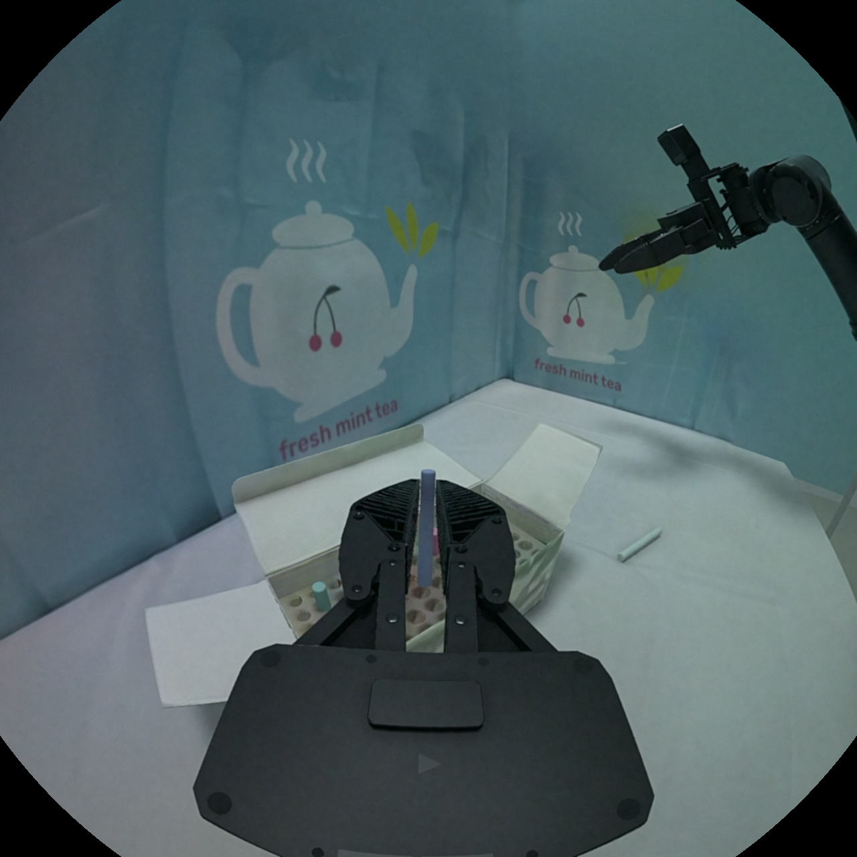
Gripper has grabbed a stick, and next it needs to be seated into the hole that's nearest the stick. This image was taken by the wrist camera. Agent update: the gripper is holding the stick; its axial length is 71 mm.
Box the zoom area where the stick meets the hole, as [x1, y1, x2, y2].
[370, 520, 470, 620]
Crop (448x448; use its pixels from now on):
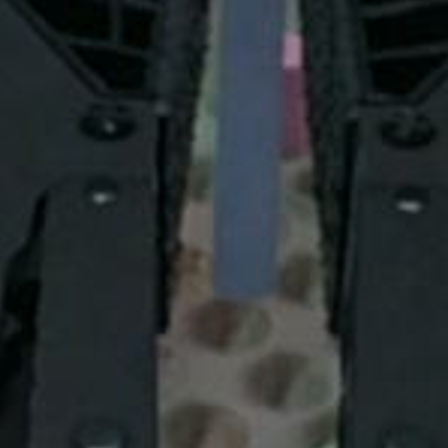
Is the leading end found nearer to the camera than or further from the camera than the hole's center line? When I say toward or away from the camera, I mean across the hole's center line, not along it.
Further
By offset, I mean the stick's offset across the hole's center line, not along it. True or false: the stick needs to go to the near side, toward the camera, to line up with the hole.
True
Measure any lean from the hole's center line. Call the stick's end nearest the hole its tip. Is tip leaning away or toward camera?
toward
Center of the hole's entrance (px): (240, 326)
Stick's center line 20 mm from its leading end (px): (247, 155)
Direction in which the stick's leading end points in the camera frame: [-0.03, 0.99, 0.14]
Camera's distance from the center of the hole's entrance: 22.4 cm
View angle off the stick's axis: 57°
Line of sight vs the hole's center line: 39°
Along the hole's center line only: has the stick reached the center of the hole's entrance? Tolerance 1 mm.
No
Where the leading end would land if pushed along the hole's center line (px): (242, 305)
